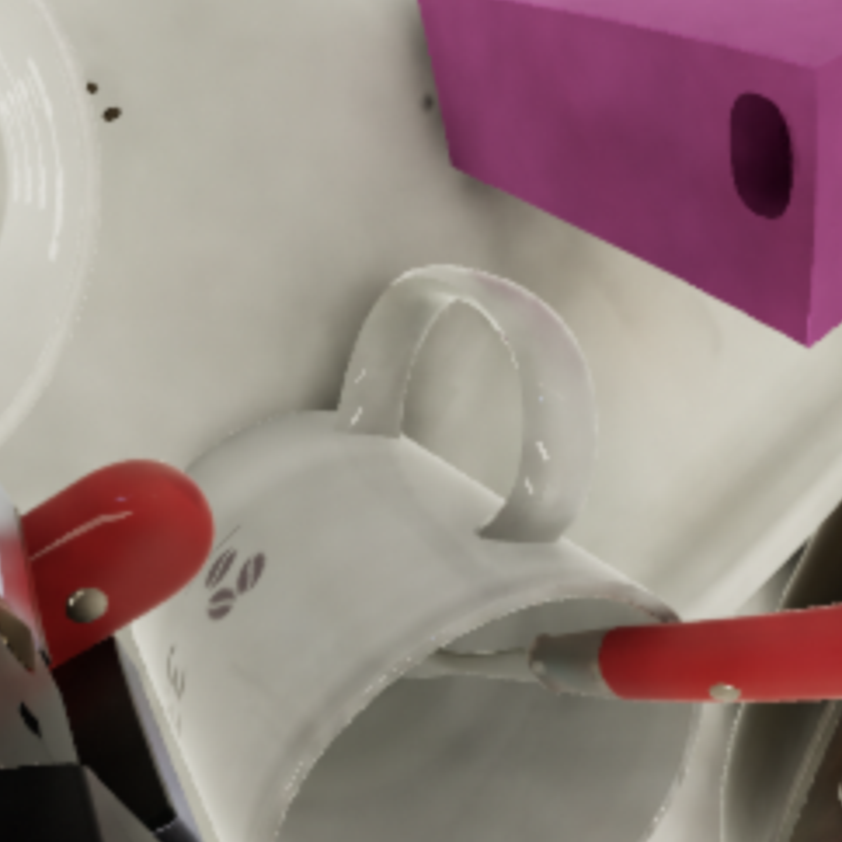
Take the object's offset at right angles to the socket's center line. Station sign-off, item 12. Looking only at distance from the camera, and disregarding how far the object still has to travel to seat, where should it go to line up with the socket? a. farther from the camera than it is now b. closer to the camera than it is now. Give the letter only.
b
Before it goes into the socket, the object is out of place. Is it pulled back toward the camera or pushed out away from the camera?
Pushed out
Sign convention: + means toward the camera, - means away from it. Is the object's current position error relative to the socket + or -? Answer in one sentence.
The error is -.
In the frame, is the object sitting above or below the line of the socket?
Below
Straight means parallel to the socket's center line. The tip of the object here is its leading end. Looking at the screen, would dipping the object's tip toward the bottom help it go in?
Yes
